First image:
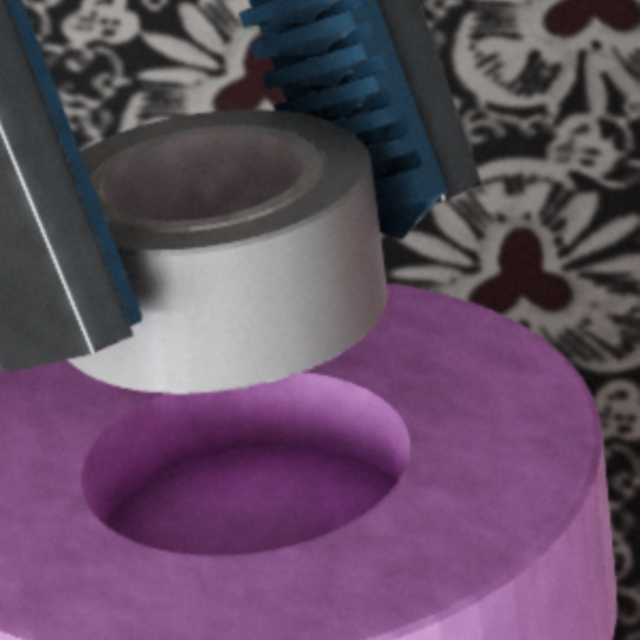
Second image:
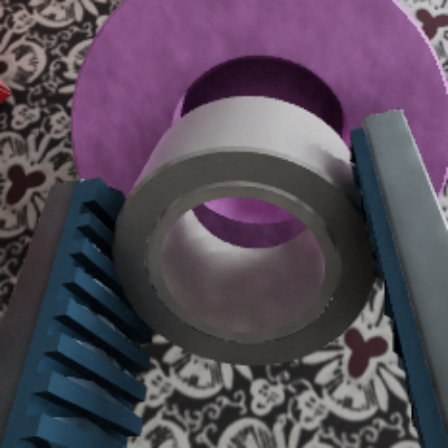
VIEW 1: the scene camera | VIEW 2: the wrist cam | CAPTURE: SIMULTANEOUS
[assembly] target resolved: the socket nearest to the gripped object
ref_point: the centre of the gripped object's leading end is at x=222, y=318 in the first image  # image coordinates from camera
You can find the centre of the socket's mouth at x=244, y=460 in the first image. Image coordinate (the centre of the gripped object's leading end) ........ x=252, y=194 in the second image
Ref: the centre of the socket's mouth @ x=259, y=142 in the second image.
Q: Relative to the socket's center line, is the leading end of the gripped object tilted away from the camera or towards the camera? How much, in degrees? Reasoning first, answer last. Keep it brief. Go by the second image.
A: If it were straight, the gripped object would be seen about 29° from end-on
It's seen about 34° from end-on
Its tail end leans 34 - 29 = 5° away from the camera, so its leading end points towards the camera
Answer: towards, 5°
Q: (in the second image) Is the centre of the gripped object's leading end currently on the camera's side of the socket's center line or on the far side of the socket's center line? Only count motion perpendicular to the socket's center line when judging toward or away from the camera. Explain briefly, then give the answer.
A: The second image: leading end at x=252, y=194, socket at x=259, y=142
The first image: leading end at x=222, y=318, socket at x=244, y=460
Let g be the gap along the axis, d the offset away from the second image's camera, and s the offset to the right in the second image
s ≈ -0.2 mm
In the second image it looks 9.4 mm out along the axis: 0.39 g + 0.92 d = 9.4
In the first image it looks 17.3 mm out along the axis: 0.84 g + 0.54 d - 0.1 s = 17.3
Solving: g = 19.2 mm, d = 2.1 mm
Answer: far side
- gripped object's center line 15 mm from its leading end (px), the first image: x=206, y=204
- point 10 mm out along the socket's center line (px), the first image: x=234, y=392
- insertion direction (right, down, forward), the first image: [0.17, 0.81, 0.56]
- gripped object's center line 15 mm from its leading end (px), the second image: x=244, y=250
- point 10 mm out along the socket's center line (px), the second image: x=257, y=162
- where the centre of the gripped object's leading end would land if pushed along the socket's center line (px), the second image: x=257, y=150
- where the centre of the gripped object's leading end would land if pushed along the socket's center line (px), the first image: x=242, y=452
